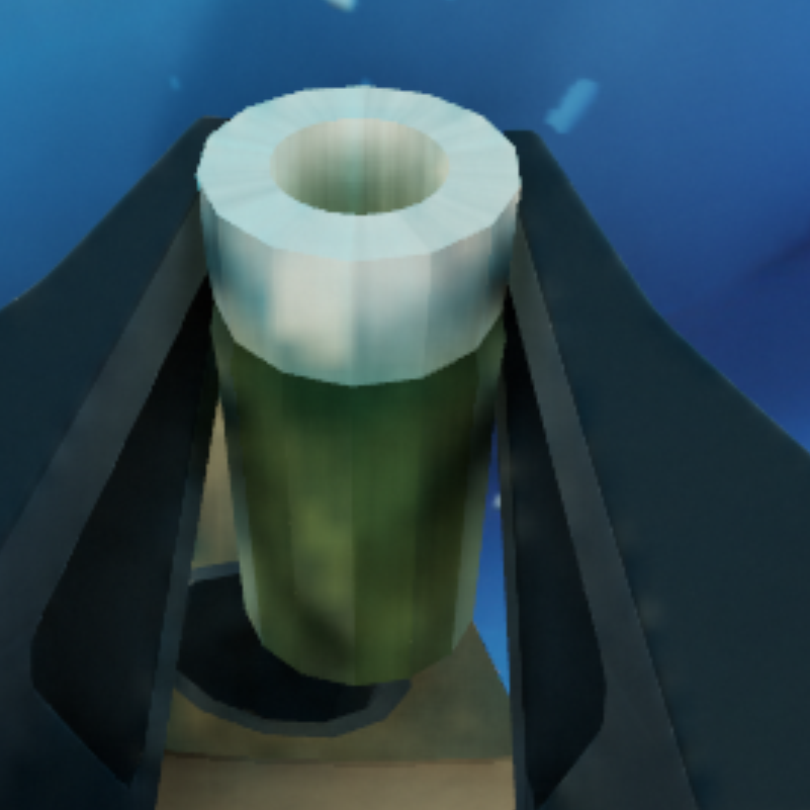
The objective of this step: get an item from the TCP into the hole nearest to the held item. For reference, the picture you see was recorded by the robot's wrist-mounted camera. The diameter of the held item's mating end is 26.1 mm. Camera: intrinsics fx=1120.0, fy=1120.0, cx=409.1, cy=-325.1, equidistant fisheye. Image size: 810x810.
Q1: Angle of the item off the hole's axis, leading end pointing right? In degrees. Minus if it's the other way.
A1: 11
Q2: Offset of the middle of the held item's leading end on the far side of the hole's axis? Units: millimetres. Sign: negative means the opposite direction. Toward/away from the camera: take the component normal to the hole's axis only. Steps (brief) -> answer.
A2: Leading end at (360, 596), hole at (277, 644)
Gap along the axis ≈ 10.4 mm
Pushed straight in, it lands at (338, 654)
Its miss has a component of 7.1 px away from the camera
Scale that way ≈ 5.1 px/mm
Offset = 7.1 / 5.1 = 1.4 mm
Final answer: 1.4
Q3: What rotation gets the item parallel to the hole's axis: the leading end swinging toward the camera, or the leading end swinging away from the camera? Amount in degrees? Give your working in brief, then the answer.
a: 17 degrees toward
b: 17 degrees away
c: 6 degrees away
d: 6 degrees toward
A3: If it were straight, the item would be seen about 51° from end-on
It's seen about 34° from end-on
Its back end leans 51 - 34 = 17° toward the camera, so its leading end points away from the camera
Final answer: a
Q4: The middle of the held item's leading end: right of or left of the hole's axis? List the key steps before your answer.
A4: Leading end at (360, 596), hole at (277, 644)
Gap along the axis ≈ 10.4 mm
Pushed straight in, it lands at (338, 654)
Its miss has a component of 61.9 px right
Scale that way ≈ 8.59 px/mm
Offset = 61.9 / 8.59 = 7.2 mm
Final answer: Right
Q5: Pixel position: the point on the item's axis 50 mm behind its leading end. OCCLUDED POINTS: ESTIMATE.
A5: (357, 289)
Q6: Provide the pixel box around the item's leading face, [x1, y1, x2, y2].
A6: [246, 516, 472, 686]
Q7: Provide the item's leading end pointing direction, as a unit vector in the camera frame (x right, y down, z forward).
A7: [-0.02, 0.99, 0.15]
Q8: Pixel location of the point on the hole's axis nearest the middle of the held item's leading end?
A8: (296, 585)
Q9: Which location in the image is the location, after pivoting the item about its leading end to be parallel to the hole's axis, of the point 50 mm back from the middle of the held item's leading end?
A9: (480, 232)
